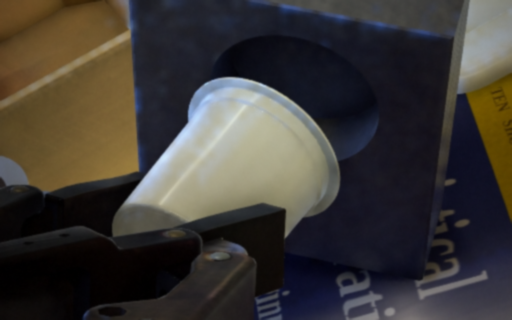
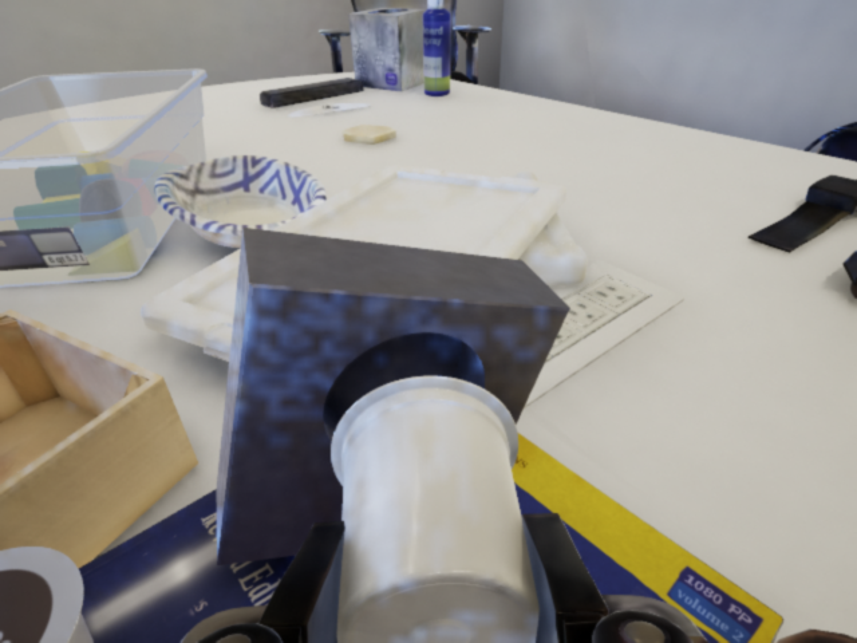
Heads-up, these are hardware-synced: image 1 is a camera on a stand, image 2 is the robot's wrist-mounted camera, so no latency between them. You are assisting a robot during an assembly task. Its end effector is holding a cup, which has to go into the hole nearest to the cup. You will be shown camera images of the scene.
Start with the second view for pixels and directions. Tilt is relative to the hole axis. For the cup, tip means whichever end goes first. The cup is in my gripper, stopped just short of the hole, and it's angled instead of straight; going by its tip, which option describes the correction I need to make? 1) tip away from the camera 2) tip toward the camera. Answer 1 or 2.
2
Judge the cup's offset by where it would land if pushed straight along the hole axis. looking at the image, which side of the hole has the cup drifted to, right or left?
left
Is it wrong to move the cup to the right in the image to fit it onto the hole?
No
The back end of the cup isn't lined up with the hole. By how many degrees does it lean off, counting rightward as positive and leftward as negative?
-13°
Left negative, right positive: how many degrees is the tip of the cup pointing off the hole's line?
13°
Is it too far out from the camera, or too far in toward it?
Too far in toward the camera, 4.0 mm.
